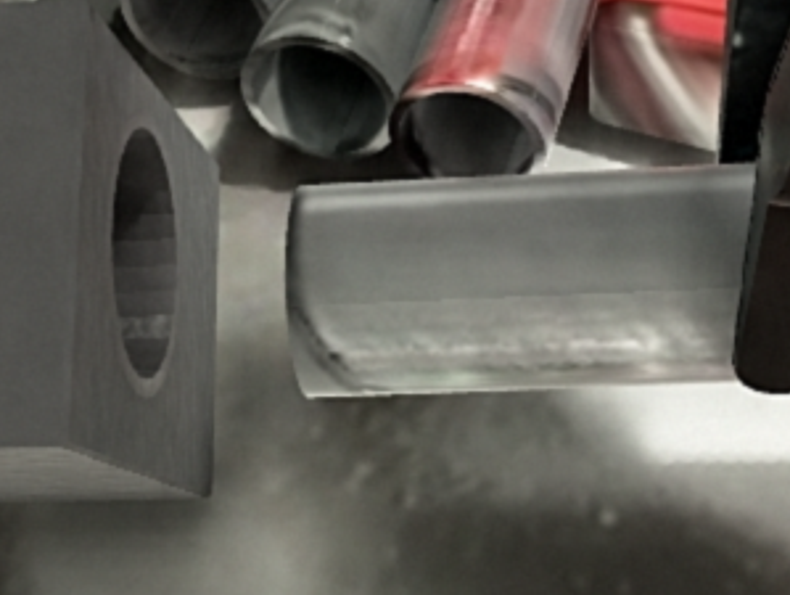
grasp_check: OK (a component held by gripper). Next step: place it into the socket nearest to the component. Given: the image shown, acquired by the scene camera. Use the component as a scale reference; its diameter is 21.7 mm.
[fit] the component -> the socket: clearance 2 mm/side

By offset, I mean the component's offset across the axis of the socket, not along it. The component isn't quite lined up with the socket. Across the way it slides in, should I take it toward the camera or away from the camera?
toward
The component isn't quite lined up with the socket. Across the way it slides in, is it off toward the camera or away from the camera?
away
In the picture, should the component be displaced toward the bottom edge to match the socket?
No
